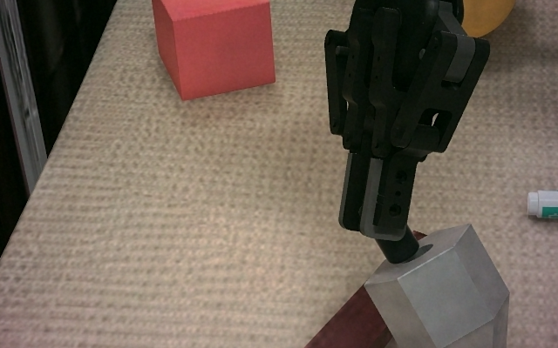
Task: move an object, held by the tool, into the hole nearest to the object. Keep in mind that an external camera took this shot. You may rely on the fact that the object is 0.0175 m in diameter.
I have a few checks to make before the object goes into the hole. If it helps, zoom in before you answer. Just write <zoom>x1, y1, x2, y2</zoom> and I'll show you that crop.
<zoom>350, 200, 450, 300</zoom>
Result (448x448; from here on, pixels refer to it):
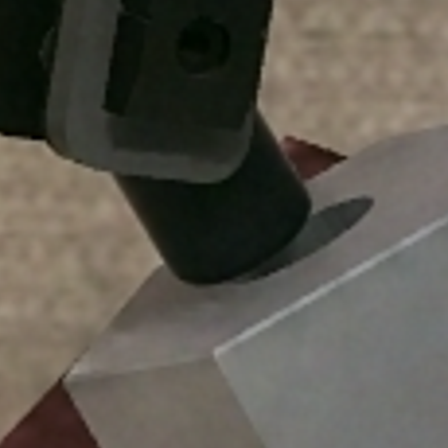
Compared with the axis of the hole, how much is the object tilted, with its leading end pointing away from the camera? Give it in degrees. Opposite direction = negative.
+10
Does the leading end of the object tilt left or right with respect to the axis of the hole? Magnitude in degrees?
1 degree right
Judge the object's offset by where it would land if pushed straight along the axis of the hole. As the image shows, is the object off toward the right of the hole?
No
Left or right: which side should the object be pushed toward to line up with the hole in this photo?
right
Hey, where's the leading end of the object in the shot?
(247, 244)
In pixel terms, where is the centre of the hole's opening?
(299, 240)
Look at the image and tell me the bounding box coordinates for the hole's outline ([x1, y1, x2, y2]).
[226, 196, 373, 284]
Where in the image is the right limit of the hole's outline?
(373, 199)
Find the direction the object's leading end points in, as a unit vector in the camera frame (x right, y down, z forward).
[0.51, 0.81, 0.27]
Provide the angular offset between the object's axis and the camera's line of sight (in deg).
68
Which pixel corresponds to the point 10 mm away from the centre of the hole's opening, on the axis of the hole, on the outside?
(255, 162)
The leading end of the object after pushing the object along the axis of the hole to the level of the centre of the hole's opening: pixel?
(258, 263)
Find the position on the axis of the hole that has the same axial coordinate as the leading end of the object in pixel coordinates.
(288, 221)
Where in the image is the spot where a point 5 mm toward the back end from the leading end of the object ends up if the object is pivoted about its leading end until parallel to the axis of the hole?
(224, 205)
